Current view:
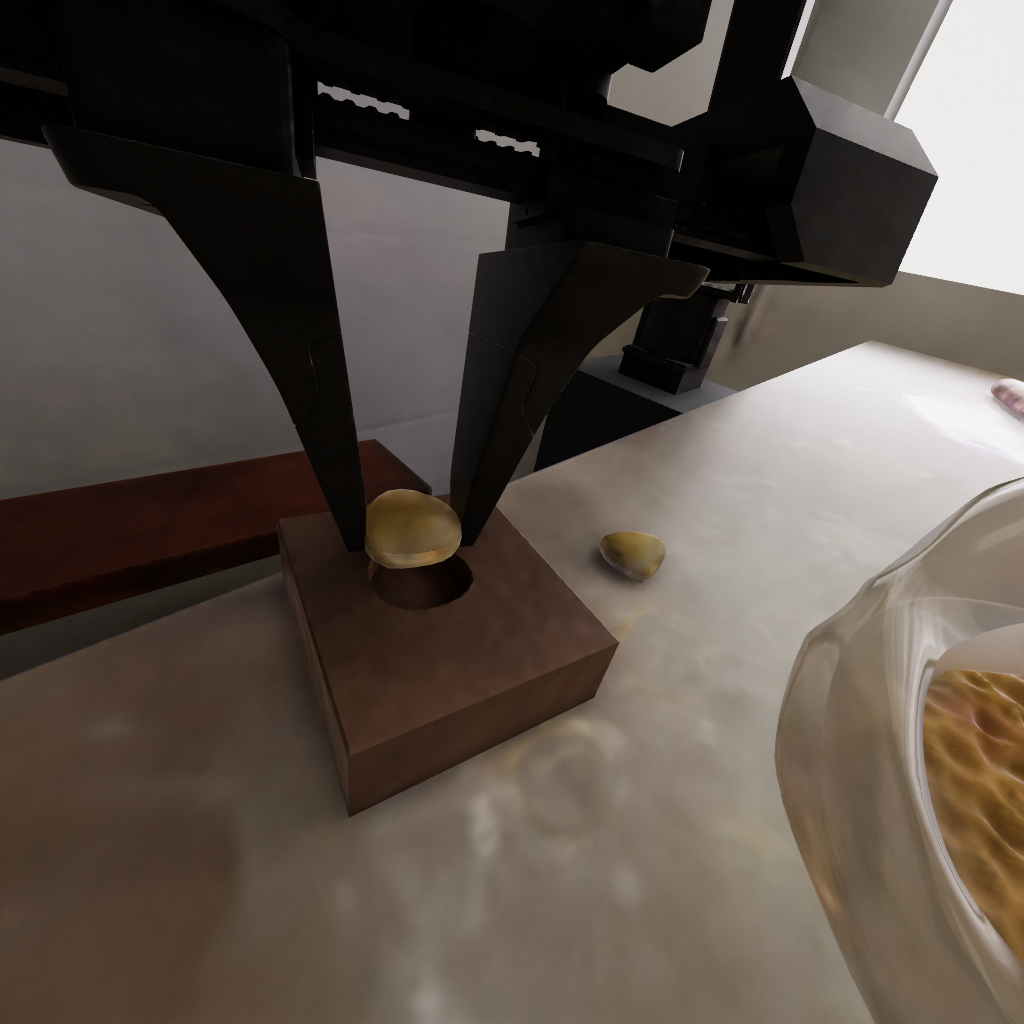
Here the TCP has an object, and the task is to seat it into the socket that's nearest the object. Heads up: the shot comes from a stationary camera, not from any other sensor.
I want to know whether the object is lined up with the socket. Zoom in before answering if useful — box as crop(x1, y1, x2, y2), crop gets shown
crop(260, 410, 480, 630)
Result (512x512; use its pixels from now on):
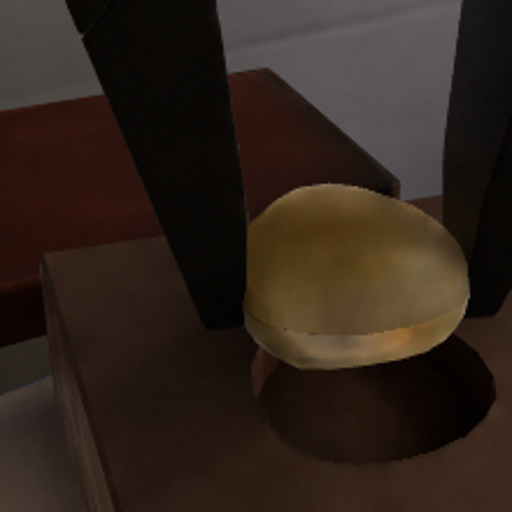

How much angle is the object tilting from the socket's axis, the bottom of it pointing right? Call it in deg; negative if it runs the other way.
1.8

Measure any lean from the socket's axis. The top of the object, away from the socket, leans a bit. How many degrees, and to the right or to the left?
1.8° to the left

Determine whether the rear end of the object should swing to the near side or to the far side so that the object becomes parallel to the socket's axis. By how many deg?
8.7° to the near side

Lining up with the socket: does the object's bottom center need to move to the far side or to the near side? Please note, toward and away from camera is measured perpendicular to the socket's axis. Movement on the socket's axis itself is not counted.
near side

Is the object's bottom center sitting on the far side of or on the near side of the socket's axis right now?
far side

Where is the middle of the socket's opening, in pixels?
(367, 367)

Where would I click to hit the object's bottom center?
(339, 312)

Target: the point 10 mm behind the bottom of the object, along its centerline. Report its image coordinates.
(342, 231)

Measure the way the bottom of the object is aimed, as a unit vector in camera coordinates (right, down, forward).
[-0.13, 0.90, 0.42]

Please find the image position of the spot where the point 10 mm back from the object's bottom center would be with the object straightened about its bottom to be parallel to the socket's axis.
(344, 238)

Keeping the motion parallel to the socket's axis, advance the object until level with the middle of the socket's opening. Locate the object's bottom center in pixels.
(336, 357)
